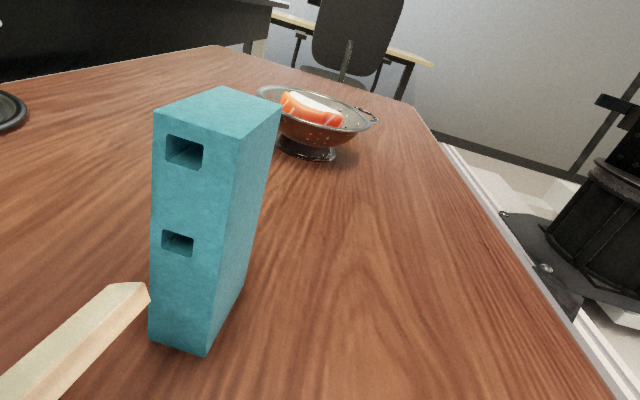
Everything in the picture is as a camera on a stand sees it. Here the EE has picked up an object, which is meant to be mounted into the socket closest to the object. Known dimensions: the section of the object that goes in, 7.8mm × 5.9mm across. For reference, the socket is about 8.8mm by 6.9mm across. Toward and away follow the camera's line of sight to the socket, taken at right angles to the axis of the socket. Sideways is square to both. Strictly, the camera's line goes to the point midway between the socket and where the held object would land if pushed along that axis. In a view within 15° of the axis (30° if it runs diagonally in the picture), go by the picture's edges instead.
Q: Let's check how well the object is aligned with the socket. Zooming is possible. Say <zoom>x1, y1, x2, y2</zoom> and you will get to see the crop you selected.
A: <zoom>0, 100, 300, 400</zoom>
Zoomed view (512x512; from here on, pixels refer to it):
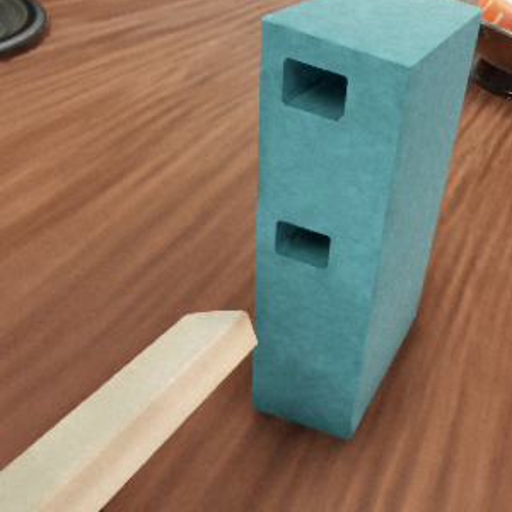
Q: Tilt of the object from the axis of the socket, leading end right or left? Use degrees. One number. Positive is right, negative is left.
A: 3
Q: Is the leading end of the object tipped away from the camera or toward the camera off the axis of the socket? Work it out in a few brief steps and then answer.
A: If it were straight, the object would be seen about 56° from end-on
It's seen about 54° from end-on
Its back end leans 56 - 54 = 2° toward the camera, so its leading end points away from the camera
=> away
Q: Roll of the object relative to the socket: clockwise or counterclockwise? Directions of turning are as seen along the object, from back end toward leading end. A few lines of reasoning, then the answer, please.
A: Across its leading end, its midline runs from [221, 307] to [234, 343]
Matched to the socket, that would run from [228, 308] to [227, 341]
So it's rolled about 20° counterclockwise
=> counterclockwise
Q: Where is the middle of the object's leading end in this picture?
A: [227, 325]
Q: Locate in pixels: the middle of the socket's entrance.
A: [302, 245]
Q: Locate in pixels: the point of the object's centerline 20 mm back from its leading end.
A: [84, 459]
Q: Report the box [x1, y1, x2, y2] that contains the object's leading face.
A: [195, 305, 259, 344]
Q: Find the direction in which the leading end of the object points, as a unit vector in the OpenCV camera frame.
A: [0.17, -0.39, 0.90]
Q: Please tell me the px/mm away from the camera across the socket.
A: 4.7
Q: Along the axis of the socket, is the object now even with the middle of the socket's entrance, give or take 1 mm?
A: no
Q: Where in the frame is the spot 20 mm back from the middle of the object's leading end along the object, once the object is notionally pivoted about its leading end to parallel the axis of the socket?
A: [92, 469]
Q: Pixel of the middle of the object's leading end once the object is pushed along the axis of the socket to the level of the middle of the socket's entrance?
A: [302, 245]
